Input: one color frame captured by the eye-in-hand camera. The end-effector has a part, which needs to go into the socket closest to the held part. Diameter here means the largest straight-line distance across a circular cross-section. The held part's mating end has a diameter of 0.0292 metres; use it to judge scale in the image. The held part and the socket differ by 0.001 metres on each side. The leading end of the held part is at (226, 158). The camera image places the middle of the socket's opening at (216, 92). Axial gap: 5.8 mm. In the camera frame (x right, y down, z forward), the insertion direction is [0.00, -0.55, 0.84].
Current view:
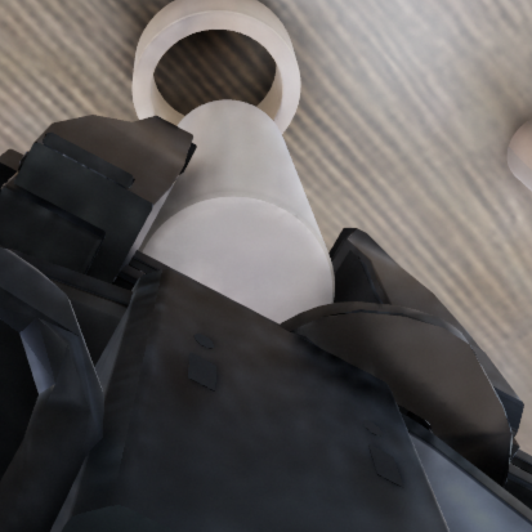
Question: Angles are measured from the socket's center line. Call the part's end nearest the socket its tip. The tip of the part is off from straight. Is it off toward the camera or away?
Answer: away
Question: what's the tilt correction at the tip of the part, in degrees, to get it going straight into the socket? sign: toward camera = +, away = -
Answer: +18°
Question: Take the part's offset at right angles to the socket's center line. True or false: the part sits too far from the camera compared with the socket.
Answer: True
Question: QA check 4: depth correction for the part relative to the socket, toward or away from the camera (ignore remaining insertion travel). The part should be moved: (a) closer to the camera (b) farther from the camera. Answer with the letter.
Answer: a
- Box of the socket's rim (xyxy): [150, 30, 282, 149]
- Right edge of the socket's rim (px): (282, 86)
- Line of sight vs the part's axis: 12°
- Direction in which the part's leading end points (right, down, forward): [0.04, -0.26, 0.97]
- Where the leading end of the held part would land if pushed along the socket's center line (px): (225, 147)
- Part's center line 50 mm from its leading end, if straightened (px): (238, 288)
